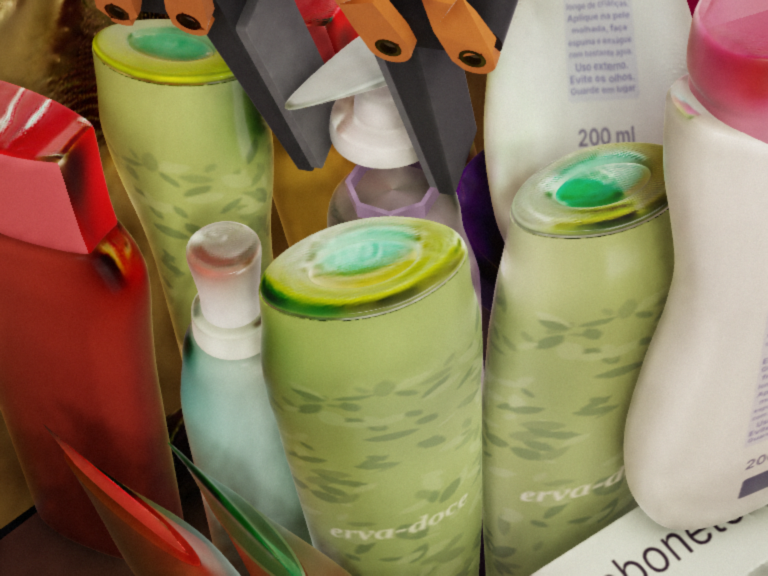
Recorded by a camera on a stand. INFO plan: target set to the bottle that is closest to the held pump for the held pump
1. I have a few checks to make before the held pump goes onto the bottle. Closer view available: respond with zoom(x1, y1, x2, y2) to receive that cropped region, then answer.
zoom(290, 30, 480, 220)
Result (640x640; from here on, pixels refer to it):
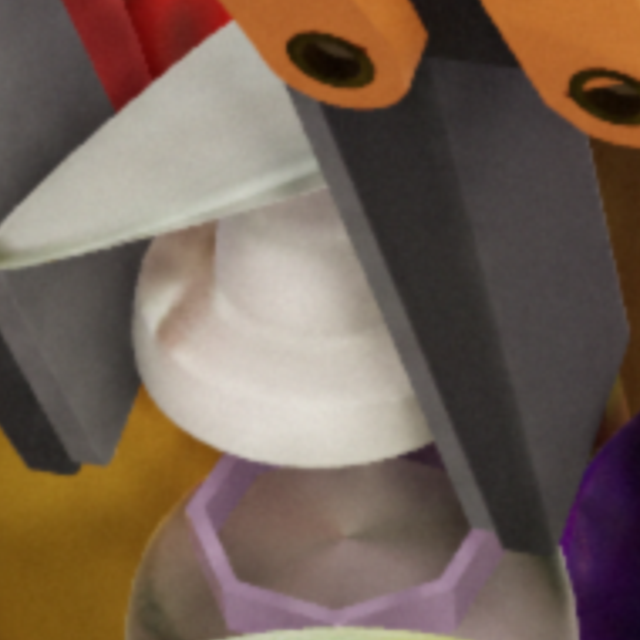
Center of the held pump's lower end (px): (327, 343)
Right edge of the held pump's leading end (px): (521, 324)
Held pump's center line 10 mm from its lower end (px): (319, 247)
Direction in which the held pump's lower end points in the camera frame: [0.07, 0.67, 0.74]
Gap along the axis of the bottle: 17.0 mm
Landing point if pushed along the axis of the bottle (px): (345, 492)
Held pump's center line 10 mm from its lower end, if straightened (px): (317, 251)
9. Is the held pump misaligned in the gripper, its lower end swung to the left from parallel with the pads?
Yes
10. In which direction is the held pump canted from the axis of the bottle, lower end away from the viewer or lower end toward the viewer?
Toward
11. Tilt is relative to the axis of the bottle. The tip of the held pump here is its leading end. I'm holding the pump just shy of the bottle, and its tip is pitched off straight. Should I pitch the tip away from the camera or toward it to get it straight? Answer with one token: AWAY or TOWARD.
AWAY
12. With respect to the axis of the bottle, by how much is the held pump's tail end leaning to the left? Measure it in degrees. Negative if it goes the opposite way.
-1
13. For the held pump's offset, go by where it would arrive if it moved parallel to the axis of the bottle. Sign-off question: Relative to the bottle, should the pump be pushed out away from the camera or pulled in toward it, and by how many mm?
In toward the camera, 1.7 mm
